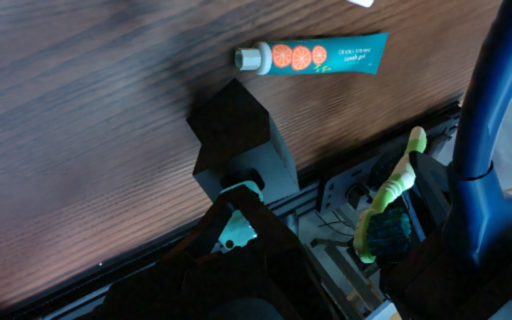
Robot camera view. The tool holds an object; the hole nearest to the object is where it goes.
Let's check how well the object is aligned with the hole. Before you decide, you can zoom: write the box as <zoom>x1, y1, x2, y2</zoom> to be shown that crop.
<zoom>190, 130, 310, 250</zoom>
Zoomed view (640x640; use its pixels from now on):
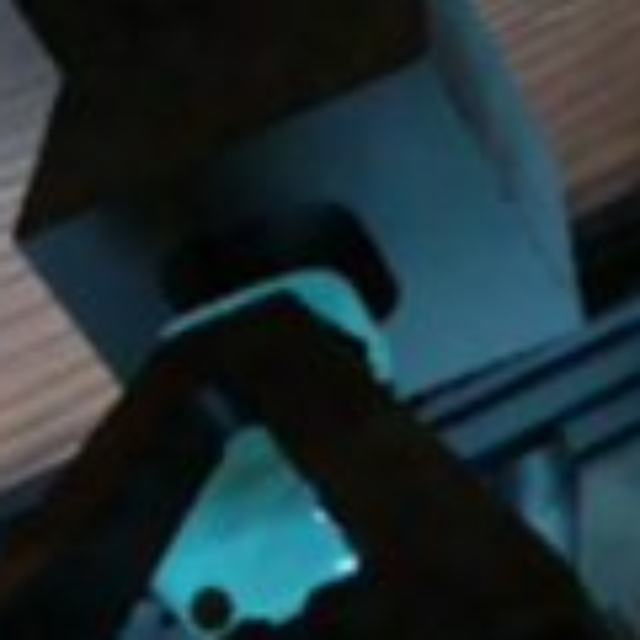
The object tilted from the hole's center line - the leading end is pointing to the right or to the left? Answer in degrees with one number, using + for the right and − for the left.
-1
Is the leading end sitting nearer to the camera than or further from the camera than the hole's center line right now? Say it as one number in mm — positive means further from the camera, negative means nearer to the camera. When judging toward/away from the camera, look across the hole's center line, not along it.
5
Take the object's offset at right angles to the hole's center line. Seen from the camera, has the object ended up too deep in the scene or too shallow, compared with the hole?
Too deep
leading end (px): [276, 335]
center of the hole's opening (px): [281, 290]
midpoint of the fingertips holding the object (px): [291, 404]
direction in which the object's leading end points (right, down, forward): [0.00, -0.52, 0.86]
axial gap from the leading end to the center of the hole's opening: 2 mm
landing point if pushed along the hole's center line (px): [277, 325]
